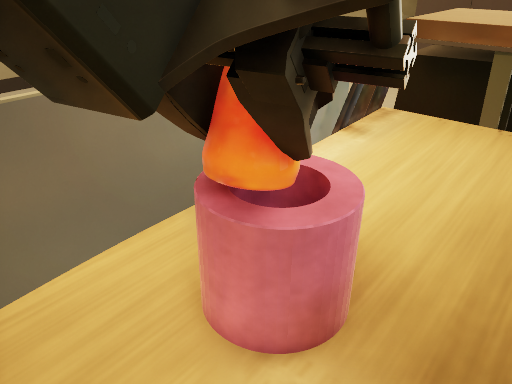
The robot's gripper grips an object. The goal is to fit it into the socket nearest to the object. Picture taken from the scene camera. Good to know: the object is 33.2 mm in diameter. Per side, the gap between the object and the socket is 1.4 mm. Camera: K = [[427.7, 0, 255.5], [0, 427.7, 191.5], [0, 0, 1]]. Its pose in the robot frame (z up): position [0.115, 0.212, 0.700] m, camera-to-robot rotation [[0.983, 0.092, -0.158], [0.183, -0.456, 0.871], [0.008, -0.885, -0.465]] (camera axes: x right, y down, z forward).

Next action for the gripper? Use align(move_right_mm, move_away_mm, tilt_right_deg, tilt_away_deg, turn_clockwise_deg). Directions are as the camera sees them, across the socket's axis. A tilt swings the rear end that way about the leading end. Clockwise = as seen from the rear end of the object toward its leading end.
align(10.4, 2.3, -6, -9, 0)
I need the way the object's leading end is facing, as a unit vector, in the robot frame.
[-0.09, -0.17, -0.98]
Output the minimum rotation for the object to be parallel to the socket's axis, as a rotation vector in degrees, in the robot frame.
[10, -5, 0]
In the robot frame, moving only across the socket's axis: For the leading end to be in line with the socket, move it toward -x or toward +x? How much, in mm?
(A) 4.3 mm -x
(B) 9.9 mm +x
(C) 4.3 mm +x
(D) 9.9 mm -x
B
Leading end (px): (248, 178)
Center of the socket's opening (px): (278, 182)
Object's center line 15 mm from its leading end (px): (254, 135)
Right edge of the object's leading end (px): (294, 183)
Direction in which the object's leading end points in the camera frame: [-0.12, 0.94, 0.32]
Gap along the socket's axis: 2.6 mm
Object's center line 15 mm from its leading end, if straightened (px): (248, 136)
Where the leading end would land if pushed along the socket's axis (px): (248, 184)
